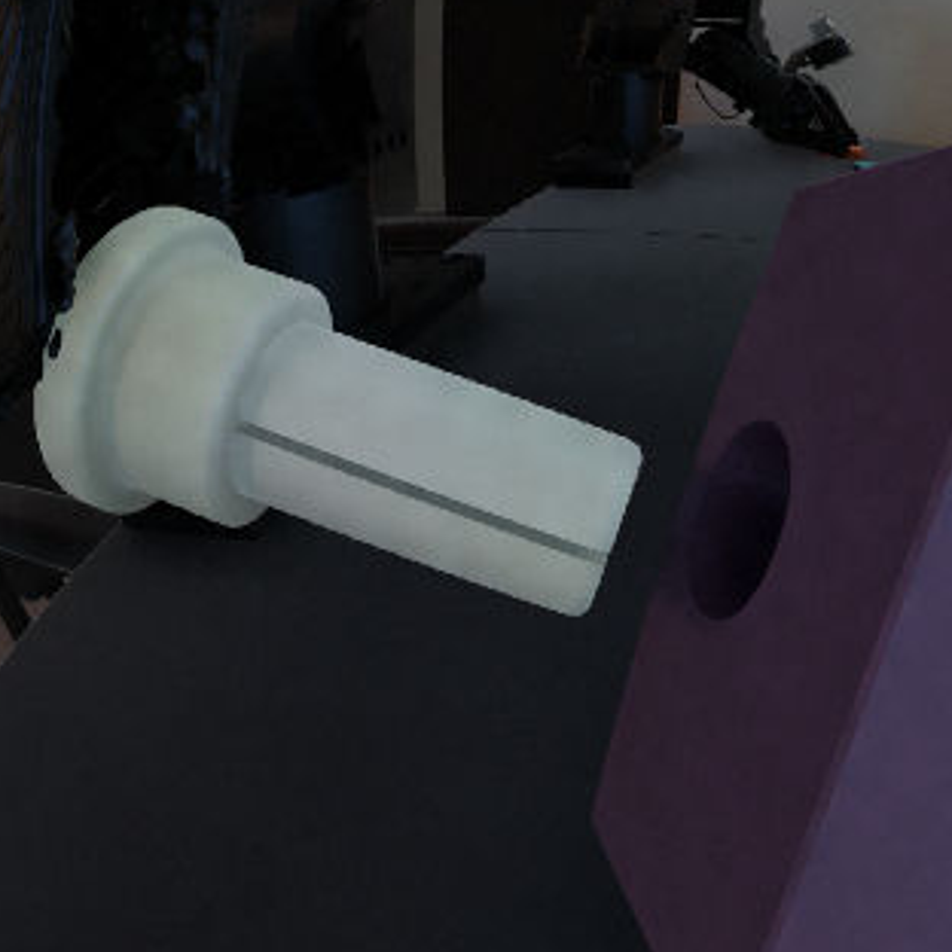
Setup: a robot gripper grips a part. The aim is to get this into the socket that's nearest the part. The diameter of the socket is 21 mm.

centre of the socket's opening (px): (734, 518)
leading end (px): (614, 532)
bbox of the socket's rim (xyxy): [688, 420, 790, 620]
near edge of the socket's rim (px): (782, 529)
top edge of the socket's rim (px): (762, 418)
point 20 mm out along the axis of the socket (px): (546, 466)
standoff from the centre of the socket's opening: 15 mm
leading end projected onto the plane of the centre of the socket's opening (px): (767, 571)
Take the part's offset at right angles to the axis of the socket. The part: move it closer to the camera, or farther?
Farther
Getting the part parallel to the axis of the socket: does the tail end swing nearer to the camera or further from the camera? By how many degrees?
15 degrees nearer
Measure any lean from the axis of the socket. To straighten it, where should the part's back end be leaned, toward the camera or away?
It should be leaned toward the camera.
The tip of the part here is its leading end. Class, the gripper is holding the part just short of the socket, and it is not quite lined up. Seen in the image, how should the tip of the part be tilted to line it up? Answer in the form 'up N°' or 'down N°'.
up 5°
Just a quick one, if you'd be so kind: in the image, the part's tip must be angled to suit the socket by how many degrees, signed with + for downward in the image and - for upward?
-5°
